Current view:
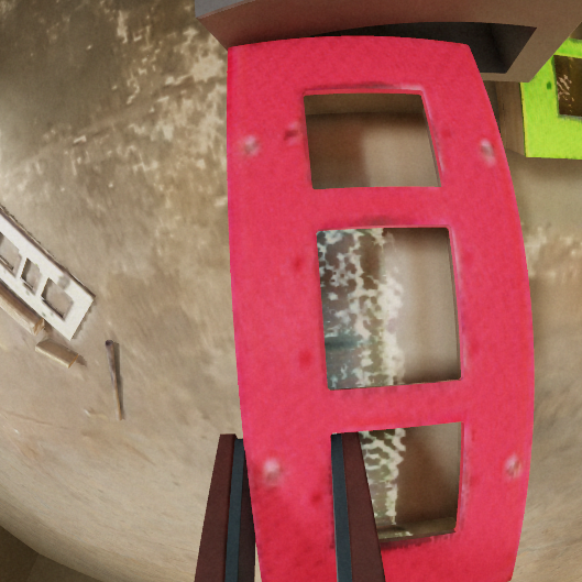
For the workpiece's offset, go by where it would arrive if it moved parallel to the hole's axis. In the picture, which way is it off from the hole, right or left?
left
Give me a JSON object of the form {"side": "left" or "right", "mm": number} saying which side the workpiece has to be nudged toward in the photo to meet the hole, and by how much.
{"side": "right", "mm": 27}
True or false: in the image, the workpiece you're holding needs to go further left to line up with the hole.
False
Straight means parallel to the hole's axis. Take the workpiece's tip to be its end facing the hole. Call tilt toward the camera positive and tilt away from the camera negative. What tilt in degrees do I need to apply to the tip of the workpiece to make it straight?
+12°
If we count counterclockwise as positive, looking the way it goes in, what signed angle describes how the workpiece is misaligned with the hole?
-11°
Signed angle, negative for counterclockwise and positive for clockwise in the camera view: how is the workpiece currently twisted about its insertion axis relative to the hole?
11°
